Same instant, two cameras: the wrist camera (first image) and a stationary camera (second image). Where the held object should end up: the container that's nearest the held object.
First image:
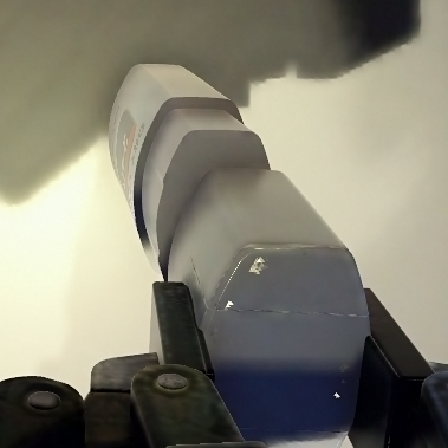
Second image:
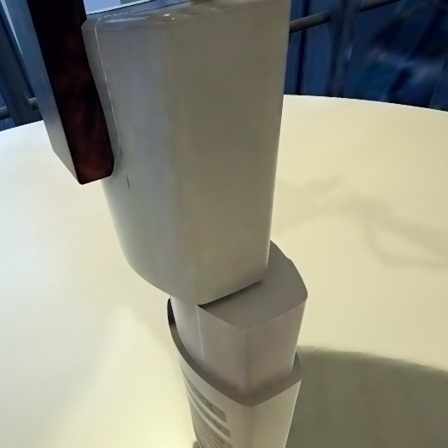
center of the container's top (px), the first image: [214, 221]
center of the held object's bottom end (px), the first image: [236, 268]
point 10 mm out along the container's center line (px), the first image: [224, 235]
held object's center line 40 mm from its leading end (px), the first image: [275, 360]
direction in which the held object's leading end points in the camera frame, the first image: [0.01, -0.31, 0.95]
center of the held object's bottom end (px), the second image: [182, 240]
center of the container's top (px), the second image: [223, 260]
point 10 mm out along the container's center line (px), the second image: [221, 223]
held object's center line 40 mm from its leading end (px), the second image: [157, 37]
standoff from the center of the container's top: 1.9 mm
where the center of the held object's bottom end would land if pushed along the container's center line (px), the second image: [183, 247]
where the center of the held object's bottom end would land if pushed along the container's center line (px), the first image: [234, 265]

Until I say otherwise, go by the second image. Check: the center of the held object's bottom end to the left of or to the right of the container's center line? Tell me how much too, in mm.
left, 9.0 mm

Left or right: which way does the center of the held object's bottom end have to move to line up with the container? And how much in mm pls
right, 9.0 mm

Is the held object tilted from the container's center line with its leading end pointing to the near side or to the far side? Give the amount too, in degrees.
near side, 4°

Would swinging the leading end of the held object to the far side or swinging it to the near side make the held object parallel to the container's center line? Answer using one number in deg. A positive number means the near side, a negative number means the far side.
-4

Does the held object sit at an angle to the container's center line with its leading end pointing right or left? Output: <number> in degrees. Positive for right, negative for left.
-1

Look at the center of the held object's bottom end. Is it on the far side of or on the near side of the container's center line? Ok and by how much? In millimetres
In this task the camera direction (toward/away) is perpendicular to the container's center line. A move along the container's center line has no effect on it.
far side, 6.7 mm

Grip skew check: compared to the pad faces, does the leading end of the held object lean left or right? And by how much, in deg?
right, 1°
